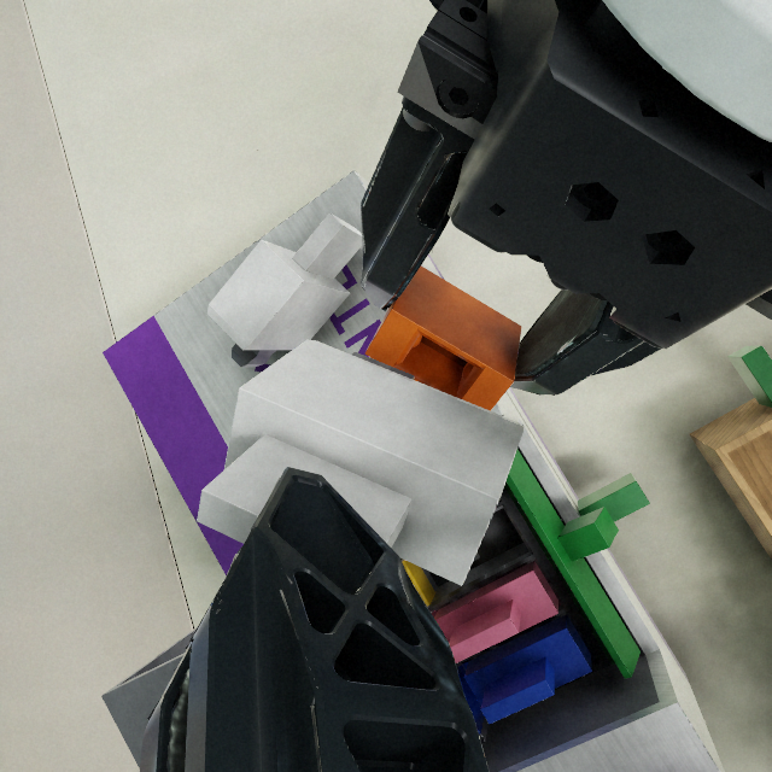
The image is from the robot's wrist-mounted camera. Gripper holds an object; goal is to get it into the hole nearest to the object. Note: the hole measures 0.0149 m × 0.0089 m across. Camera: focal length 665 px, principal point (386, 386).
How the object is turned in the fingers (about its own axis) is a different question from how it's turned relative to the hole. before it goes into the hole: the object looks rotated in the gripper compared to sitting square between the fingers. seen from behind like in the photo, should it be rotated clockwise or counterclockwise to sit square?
clockwise

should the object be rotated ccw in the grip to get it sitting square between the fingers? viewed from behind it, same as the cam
no

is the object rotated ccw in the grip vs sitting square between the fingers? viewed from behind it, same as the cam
yes

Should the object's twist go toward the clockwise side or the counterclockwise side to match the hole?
clockwise

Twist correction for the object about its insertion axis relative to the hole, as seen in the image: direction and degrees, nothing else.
clockwise 14.3°

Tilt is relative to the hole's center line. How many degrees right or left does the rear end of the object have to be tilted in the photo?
8.7° right.

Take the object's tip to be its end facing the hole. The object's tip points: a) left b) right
b

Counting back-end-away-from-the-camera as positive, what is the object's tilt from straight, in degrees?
-7.7 degrees

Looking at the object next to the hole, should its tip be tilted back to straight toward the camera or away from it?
Its tip should be tilted back toward the camera.

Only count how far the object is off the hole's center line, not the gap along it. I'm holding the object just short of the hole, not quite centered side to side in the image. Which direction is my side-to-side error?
Leftward.

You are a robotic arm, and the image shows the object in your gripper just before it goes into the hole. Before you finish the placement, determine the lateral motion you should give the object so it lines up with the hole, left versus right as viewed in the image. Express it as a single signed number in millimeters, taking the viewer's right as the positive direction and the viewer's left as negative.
+10.5 mm
